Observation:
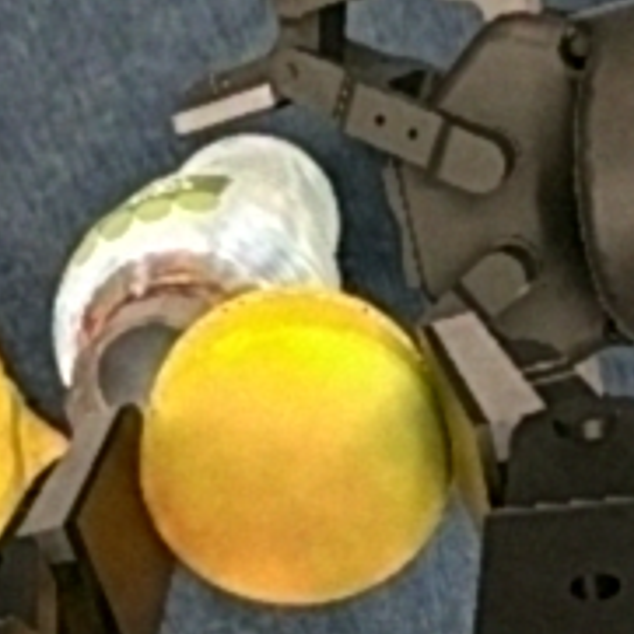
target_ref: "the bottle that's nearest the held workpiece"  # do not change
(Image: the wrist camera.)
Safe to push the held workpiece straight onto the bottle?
No. Tilt the held workpiece's back end 4.4° to the left, pivoting on its leading end. Shift the held workpiece 20 mm to the left and 16 mm further from the camera. Then push it straight on.
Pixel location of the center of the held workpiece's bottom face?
(291, 423)
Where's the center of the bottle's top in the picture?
(158, 408)
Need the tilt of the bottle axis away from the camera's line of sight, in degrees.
23.5°
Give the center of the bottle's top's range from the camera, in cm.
15.7 cm
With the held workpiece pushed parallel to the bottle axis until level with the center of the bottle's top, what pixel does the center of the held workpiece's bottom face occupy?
(300, 365)
